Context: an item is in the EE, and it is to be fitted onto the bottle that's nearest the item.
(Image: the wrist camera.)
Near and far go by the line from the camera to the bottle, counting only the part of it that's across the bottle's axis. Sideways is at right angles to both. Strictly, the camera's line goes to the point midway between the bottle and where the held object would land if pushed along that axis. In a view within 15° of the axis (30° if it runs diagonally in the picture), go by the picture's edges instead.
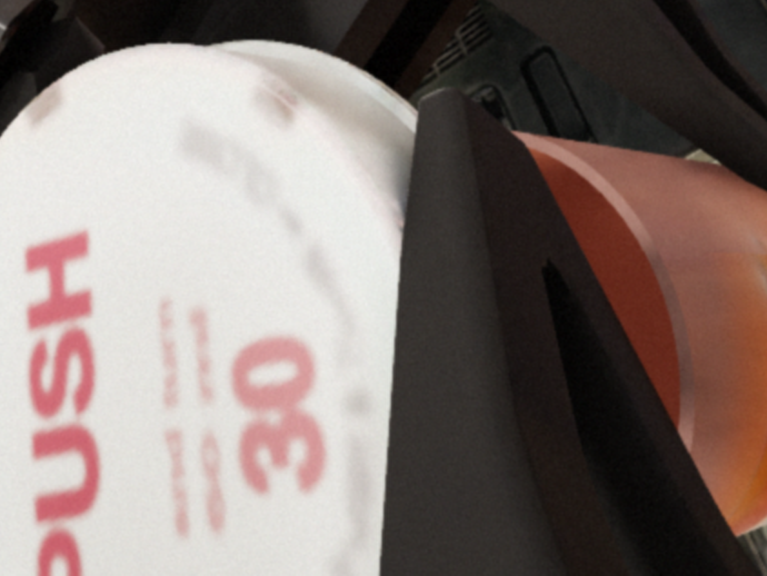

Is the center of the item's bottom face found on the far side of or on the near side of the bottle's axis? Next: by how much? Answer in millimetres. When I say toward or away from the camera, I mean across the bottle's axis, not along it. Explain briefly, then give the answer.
Leading end at (238,358), bottle at (491,345)
Gap along the axis ≈ 38.3 mm
Pushed straight on, it lands at (488,340)
Its miss has a component of 1.6 px to the far side
Scale that way ≈ 6.8 px/mm
Offset = 1.6 / 6.8 = 0.2 mm
=> Far side, 0.2 mm
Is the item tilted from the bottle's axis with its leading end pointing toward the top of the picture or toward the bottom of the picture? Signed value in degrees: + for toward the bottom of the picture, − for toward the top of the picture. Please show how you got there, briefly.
Leading end at (238,358)
10 mm back along its center line: (168,376)
If it were straight, that would be at (150,364)
The difference has a component of 12.9 px toward the bottom of the picture
At about 12.8 px/mm, that's 12.9 / 12.8 = 1.0 mm
Its rear end leans asin(1.0 / 10) = 6° that way, so its leading end points toward the top of the picture
=> -6
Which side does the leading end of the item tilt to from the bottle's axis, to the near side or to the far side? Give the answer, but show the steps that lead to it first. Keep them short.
Leading end at (238,358)
10 mm back along its center line: (168,376)
If it were straight, that would be at (150,364)
The difference has a component of 14.7 px to the near side
At about 6.75 px/mm, that's 14.7 / 6.75 = 2.2 mm
Its rear end leans asin(2.2 / 10) = 13° that way, so its leading end points to the far side
=> Far side
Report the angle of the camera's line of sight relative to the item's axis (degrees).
38°
